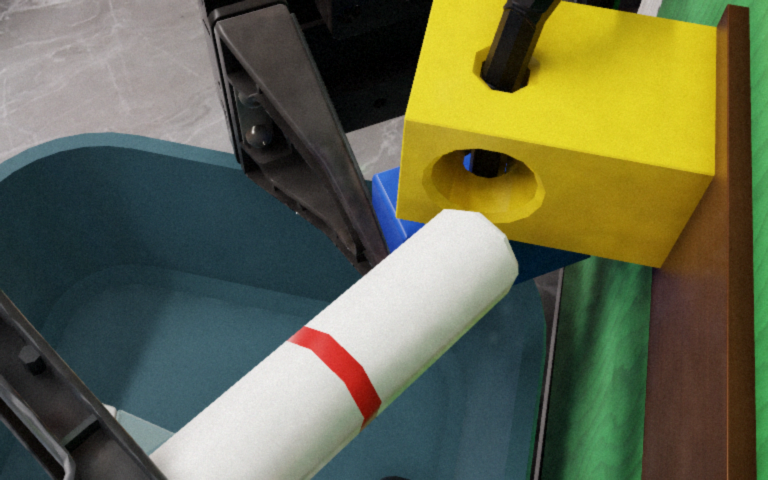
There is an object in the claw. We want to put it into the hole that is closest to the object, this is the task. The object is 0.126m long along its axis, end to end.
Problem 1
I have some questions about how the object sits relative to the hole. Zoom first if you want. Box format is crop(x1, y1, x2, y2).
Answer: crop(210, 20, 670, 480)
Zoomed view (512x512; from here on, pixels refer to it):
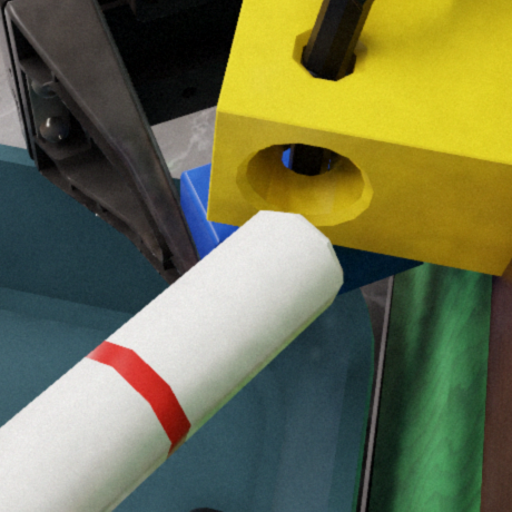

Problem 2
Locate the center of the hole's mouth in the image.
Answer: [303, 186]

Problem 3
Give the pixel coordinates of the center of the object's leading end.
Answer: [304, 250]

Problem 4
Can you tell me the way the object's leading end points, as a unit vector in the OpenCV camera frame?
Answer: [0.69, -0.57, 0.45]

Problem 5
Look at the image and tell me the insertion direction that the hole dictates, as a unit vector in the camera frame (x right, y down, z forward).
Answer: [0.20, -0.82, 0.53]

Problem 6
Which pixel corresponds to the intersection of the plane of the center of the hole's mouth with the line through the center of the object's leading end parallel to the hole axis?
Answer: [313, 197]

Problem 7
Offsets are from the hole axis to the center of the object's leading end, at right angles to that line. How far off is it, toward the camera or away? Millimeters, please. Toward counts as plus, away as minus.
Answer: -2.5 mm

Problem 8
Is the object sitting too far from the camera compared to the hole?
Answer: Yes

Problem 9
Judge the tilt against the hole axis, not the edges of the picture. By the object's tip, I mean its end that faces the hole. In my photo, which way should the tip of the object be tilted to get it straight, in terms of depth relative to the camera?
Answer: Toward the camera

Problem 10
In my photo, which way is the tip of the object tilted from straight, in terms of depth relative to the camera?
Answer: Away from the camera
